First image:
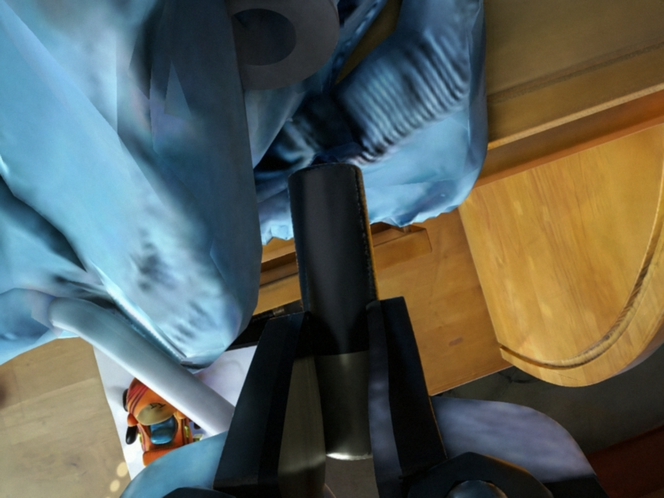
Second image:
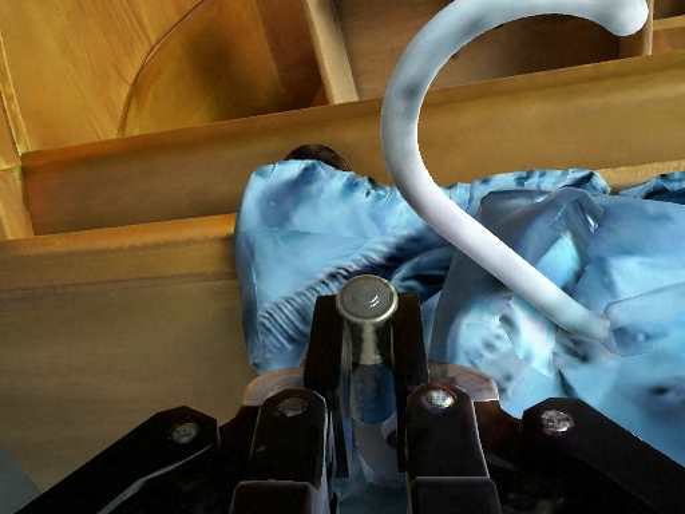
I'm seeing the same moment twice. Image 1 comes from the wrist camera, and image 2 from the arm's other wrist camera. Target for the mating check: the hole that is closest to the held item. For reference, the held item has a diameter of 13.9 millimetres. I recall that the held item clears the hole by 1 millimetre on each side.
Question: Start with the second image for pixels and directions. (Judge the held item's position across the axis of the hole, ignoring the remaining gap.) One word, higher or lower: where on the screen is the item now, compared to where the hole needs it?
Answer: lower
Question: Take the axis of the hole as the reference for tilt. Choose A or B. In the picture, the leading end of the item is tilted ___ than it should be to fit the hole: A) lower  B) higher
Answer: A
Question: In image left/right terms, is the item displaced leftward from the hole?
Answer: Yes
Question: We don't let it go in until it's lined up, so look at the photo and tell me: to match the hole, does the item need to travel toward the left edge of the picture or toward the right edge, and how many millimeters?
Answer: Toward the right edge, 10.0 mm
